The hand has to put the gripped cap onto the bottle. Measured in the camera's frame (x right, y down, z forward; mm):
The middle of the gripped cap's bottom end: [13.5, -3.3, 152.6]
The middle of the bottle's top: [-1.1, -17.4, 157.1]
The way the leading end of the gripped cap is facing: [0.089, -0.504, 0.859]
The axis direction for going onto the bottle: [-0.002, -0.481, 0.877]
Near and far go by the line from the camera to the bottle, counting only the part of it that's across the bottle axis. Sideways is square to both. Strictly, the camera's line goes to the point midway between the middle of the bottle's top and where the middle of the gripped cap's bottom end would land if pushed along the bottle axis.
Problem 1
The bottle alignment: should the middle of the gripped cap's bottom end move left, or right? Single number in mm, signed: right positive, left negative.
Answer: -13.5
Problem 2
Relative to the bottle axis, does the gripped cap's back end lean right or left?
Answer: Left
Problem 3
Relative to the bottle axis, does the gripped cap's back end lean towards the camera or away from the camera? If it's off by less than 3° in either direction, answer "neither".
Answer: neither
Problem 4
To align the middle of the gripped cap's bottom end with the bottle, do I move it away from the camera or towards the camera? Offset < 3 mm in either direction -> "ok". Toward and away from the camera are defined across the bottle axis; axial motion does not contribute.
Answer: Towards
